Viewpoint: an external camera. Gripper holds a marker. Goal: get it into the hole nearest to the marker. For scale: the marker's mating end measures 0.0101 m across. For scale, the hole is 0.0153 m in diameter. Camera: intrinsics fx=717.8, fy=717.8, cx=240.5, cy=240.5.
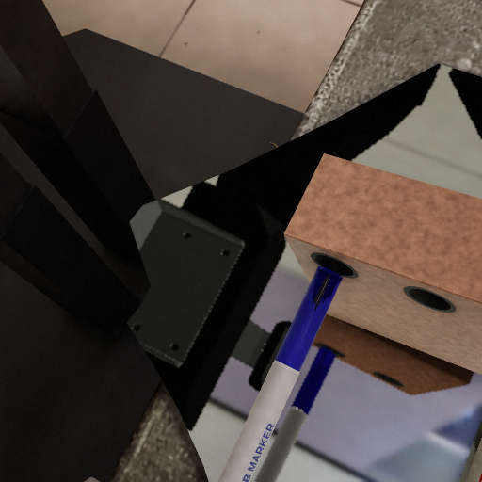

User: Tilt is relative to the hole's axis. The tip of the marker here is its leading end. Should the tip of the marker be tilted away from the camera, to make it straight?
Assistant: Yes

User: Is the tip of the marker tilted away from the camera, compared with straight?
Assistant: No

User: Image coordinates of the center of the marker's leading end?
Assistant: [330, 272]

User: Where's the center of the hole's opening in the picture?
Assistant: [334, 265]

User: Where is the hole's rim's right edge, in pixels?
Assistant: [353, 274]

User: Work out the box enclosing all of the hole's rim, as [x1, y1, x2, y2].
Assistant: [315, 255, 353, 275]

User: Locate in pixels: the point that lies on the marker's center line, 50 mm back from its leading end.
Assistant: [273, 394]

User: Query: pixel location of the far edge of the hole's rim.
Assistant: [331, 270]

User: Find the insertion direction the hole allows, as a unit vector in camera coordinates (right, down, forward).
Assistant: [0.44, -0.86, 0.27]

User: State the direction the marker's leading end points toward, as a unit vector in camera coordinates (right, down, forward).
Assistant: [0.43, -0.89, 0.12]

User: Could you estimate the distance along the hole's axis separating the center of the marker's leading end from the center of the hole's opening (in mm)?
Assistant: 2.2 mm

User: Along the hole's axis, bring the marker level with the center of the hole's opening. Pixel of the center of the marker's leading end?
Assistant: [332, 267]

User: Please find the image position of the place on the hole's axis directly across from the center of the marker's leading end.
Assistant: [331, 270]
